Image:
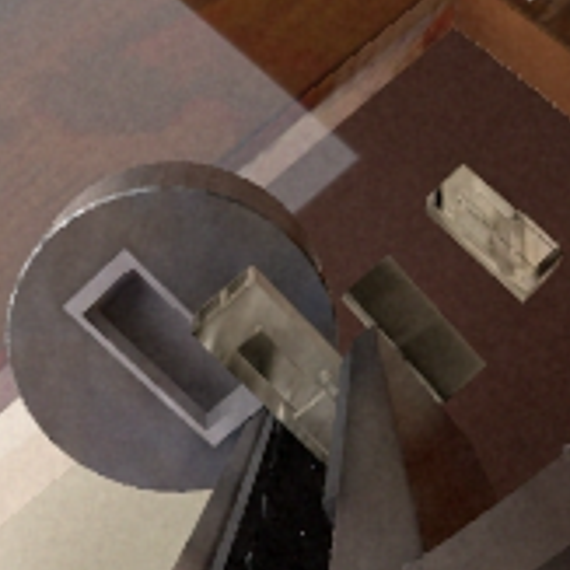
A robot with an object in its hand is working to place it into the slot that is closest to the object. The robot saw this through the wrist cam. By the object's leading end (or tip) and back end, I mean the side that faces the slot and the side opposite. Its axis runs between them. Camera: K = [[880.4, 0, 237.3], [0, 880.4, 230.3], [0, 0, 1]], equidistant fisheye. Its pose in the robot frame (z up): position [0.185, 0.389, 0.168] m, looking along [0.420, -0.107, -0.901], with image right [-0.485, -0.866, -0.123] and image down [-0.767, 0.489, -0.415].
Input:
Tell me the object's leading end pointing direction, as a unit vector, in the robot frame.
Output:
[0.62, -0.24, -0.75]
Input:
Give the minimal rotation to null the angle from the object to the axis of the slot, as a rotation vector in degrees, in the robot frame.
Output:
[1, 0, 0]
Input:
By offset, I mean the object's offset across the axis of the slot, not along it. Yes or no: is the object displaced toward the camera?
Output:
Yes
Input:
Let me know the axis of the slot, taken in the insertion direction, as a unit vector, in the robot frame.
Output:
[0.62, -0.23, -0.75]
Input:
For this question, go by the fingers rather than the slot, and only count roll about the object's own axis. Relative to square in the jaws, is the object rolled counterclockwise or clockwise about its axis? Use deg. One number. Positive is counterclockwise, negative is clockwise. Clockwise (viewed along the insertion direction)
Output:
+0.9
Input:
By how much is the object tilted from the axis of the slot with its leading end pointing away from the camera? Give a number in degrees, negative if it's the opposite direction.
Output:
-0.5
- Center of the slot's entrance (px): (170, 352)
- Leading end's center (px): (290, 357)
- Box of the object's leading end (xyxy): [194, 262, 382, 442]
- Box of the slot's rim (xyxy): [80, 266, 258, 431]
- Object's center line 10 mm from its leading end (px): (295, 389)
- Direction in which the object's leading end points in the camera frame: [0.00, -0.28, 0.96]
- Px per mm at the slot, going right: 6.1
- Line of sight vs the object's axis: 24.9 degrees
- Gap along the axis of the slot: 18.3 mm
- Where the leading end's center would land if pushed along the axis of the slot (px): (282, 310)
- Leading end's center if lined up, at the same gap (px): (163, 403)
